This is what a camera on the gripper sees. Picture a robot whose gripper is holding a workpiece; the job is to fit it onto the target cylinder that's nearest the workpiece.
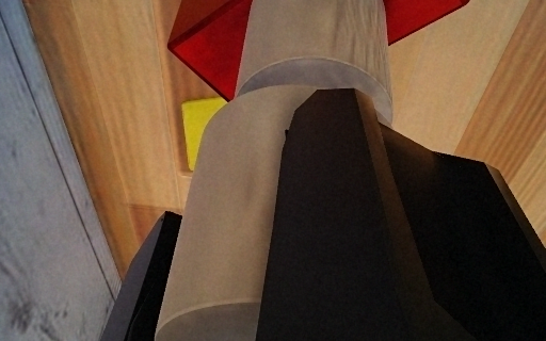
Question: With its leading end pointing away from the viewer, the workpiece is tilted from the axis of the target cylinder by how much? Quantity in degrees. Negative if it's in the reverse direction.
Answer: 1

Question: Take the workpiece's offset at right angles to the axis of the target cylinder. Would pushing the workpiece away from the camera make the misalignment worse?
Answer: No

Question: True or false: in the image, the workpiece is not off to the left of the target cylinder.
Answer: False

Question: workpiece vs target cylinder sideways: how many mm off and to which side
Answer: 1.6 mm, left

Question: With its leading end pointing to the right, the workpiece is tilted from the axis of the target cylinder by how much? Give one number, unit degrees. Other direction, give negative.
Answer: 0

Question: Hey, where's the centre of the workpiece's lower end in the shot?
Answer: (299, 158)

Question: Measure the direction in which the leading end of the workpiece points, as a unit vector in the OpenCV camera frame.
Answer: [0.09, -0.77, 0.64]

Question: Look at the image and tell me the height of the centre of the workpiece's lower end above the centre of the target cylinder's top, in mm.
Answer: 16.7 mm

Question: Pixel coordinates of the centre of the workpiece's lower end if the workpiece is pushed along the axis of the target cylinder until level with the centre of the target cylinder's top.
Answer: (304, 78)

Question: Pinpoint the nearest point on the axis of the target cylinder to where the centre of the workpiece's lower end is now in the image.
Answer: (308, 199)
